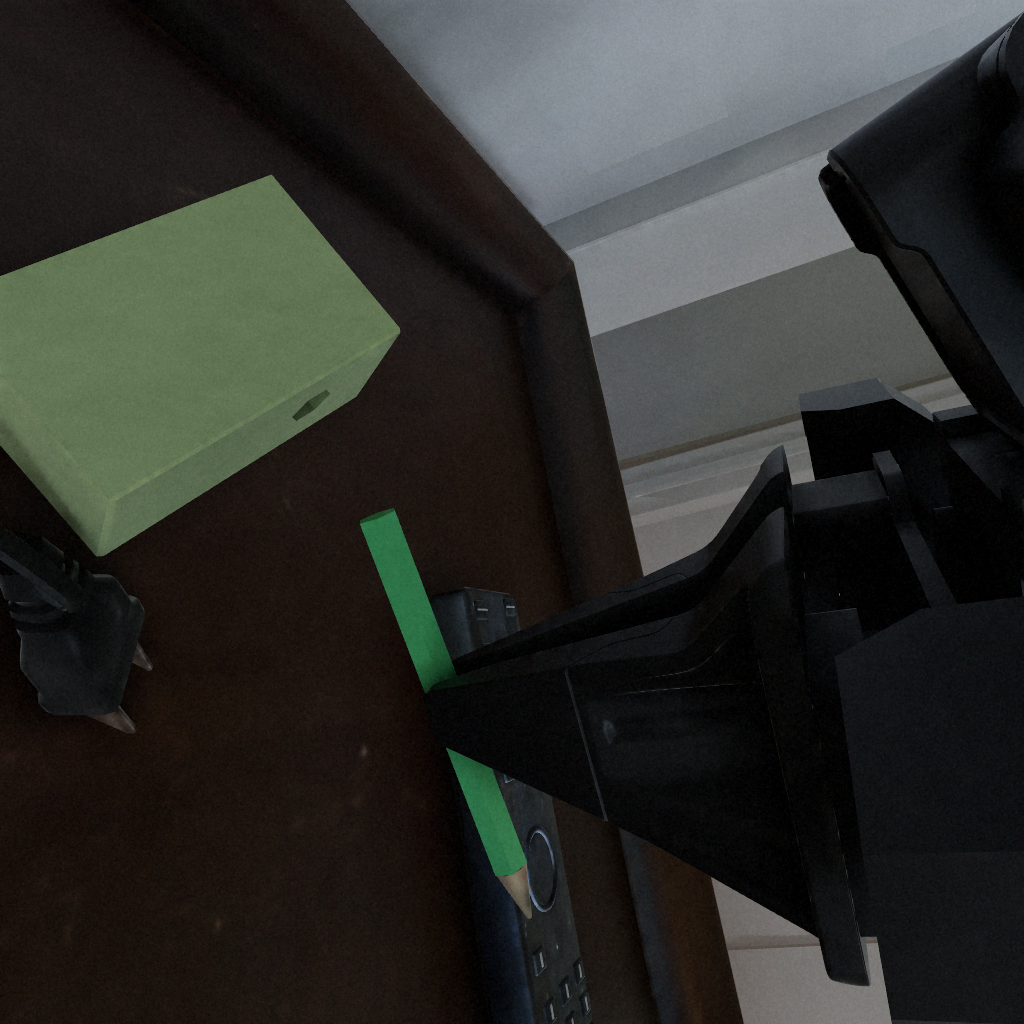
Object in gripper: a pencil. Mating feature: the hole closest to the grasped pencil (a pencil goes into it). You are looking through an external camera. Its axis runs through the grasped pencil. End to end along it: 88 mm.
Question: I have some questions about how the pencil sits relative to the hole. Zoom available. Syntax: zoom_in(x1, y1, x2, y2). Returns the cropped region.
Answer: zoom_in(150, 290, 560, 700)
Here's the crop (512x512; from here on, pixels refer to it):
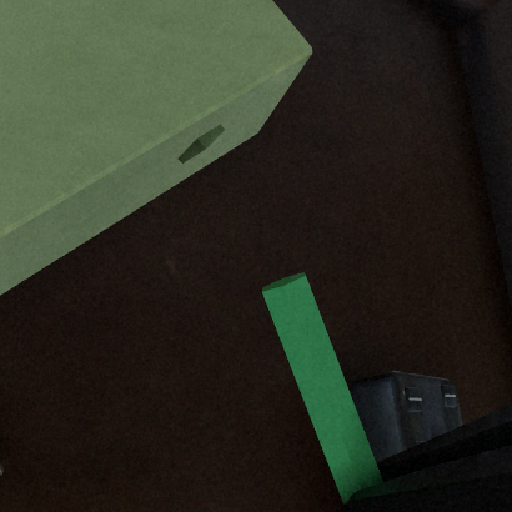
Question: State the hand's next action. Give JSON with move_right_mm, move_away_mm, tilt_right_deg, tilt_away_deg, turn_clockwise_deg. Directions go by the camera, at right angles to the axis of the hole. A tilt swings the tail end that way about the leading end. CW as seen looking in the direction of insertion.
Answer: {"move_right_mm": 3.7, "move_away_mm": -11.5, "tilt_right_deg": 19, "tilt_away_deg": -11, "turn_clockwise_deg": 0}
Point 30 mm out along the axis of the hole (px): (343, 311)
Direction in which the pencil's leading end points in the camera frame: [-0.32, -0.93, -0.18]
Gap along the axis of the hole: 20.8 mm
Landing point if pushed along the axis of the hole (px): (192, 173)
